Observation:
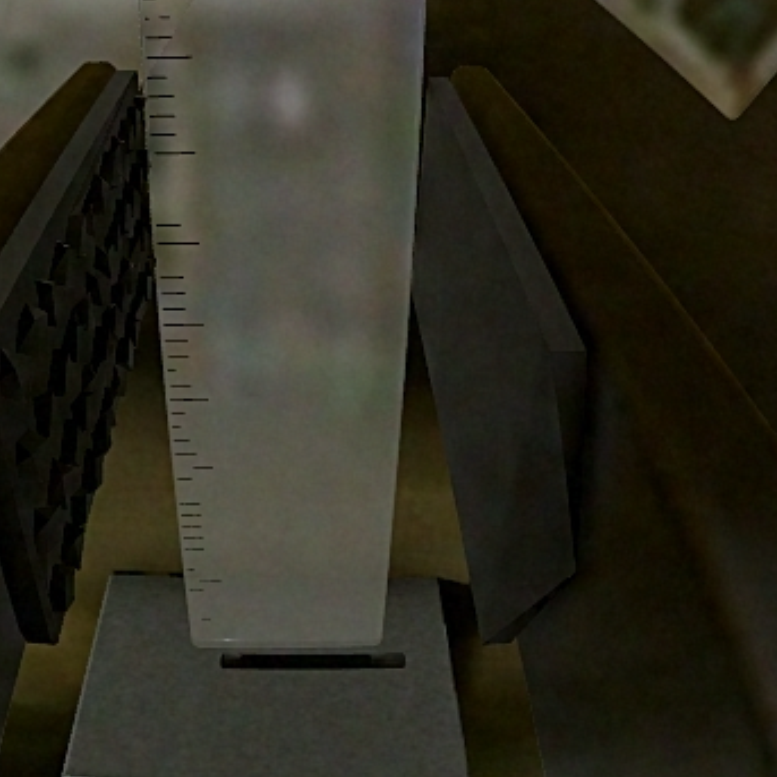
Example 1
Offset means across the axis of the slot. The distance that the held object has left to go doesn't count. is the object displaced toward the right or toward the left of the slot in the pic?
toward the left
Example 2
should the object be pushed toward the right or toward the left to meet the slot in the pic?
toward the right
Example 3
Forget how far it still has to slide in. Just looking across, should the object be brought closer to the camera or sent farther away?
farther away
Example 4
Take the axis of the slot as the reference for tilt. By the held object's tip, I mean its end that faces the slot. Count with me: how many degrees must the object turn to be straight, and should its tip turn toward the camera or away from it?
2 degrees, toward the camera.
